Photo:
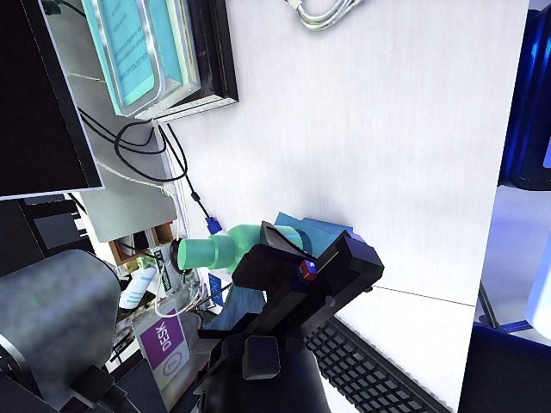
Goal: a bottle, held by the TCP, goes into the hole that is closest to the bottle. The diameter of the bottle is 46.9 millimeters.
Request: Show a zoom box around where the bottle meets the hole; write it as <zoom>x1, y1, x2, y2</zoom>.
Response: <zoom>120, 90, 360, 330</zoom>
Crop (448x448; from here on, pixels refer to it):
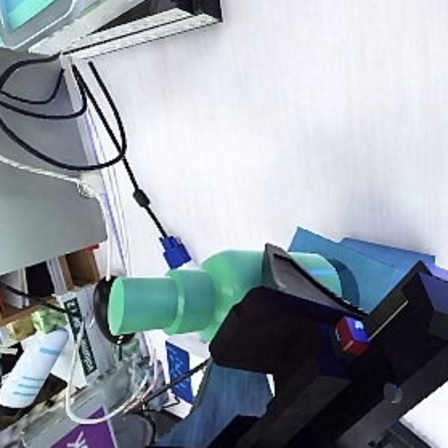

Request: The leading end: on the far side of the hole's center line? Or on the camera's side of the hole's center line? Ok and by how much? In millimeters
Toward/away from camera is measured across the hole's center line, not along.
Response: 0.3 mm to the far side

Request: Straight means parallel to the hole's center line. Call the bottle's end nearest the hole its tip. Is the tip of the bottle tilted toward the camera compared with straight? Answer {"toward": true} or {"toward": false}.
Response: {"toward": true}

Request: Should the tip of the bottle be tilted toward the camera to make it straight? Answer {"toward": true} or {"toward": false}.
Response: {"toward": false}

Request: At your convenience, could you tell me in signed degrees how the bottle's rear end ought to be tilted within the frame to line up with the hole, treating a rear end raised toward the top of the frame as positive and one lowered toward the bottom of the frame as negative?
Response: +11°

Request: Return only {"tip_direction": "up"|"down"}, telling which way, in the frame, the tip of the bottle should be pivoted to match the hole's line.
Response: {"tip_direction": "down"}

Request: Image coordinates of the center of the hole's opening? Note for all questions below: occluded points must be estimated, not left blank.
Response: [323, 298]

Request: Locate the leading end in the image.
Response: [312, 290]

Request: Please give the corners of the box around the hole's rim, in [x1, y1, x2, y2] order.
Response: [293, 258, 359, 341]

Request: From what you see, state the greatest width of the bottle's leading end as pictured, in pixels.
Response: 75

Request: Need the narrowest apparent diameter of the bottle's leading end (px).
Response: 54

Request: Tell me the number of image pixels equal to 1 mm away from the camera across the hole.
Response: 1.2

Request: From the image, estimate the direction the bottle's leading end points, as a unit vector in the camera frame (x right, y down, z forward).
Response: [0.72, 0.12, 0.68]

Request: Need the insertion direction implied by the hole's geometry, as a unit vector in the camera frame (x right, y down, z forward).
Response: [0.66, 0.30, 0.68]

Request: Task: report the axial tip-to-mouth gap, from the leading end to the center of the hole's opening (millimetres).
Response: 12.1

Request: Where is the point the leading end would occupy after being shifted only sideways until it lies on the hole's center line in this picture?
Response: [312, 296]
